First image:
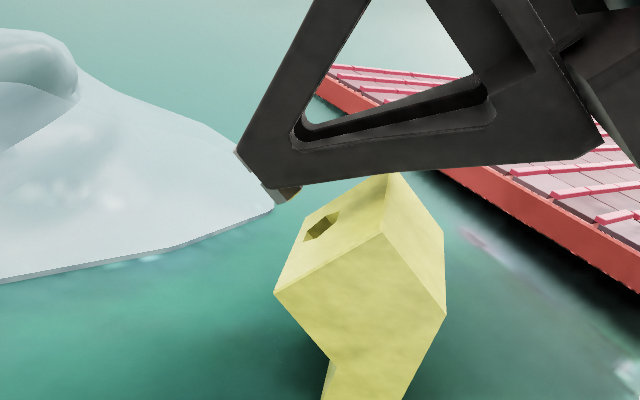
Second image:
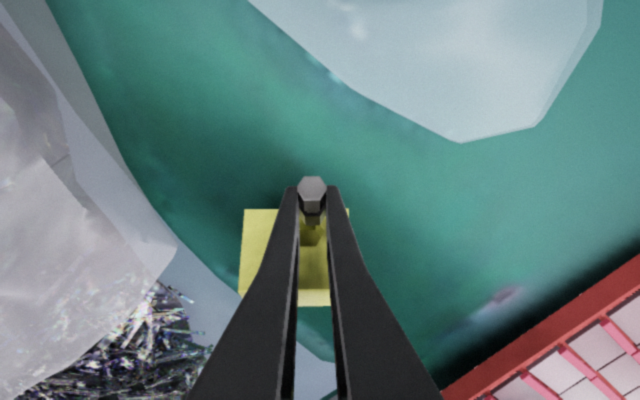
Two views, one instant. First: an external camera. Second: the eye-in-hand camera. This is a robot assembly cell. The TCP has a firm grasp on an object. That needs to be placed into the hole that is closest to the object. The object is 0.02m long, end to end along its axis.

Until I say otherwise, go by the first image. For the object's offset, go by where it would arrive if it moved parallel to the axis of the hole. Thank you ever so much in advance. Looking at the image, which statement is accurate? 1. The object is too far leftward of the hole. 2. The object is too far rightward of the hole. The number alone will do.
1
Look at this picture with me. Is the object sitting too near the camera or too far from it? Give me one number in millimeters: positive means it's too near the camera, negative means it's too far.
-2.7 mm
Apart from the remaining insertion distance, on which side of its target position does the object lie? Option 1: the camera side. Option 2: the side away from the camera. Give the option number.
2
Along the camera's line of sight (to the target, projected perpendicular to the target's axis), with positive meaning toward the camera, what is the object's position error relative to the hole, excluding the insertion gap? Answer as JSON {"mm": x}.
{"mm": -2.7}
